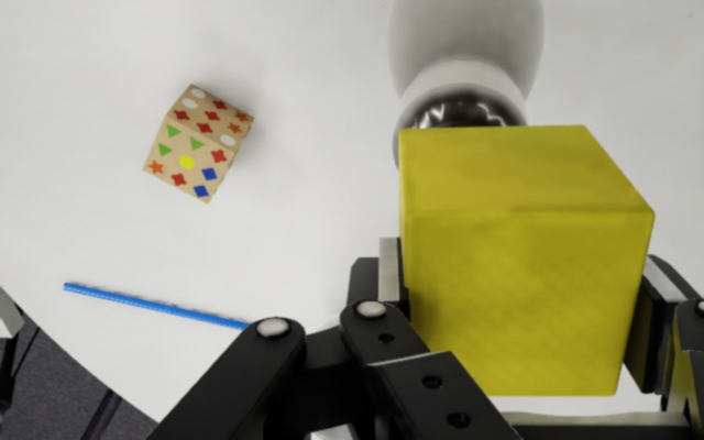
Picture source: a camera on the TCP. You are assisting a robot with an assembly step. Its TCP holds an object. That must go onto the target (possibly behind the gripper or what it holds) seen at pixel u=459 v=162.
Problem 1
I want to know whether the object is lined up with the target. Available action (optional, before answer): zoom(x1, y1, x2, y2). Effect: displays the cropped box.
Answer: zoom(300, 60, 660, 420)
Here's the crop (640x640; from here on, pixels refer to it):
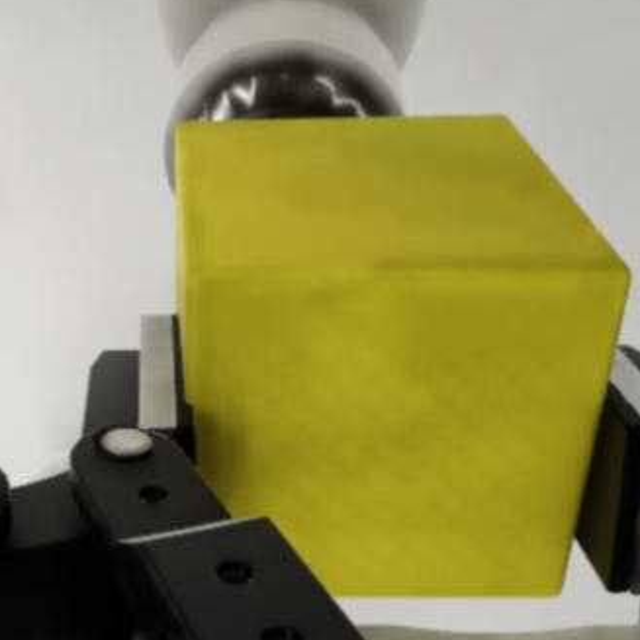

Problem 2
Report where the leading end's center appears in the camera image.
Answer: [329, 260]

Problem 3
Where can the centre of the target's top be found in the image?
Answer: [282, 181]

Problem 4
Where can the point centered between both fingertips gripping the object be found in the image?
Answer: [344, 371]

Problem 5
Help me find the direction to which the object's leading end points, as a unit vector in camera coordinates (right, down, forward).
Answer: [0.04, -0.48, 0.88]

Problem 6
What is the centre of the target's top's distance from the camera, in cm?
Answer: 19.7 cm

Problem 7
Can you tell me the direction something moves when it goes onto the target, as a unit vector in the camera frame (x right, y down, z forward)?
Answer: [0.15, -0.58, 0.80]

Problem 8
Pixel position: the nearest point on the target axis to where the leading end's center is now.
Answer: [281, 235]

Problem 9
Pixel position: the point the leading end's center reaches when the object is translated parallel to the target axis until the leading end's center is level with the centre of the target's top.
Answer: [328, 204]

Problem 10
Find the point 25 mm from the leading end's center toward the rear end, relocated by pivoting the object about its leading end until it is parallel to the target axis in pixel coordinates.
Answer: [332, 359]

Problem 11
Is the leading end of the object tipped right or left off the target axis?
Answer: Left

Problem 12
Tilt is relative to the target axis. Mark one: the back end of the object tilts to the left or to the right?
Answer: right

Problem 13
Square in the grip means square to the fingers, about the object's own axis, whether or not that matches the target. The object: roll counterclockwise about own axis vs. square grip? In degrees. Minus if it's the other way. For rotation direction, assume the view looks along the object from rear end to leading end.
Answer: -0.4

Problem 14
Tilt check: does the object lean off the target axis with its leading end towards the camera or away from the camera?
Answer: Away

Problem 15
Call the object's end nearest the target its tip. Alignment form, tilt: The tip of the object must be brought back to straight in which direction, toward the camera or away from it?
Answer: The tip must be brought back 6.8° toward the camera.

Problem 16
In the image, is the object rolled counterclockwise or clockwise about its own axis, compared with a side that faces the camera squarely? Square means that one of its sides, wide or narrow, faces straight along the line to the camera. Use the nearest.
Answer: Clockwise

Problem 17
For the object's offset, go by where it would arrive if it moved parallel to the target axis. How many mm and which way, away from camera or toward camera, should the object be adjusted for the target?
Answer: 4.7 mm toward the camera.

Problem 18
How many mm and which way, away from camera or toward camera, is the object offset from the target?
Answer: 4.7 mm away from the camera.

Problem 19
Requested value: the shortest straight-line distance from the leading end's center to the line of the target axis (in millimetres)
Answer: 9.0
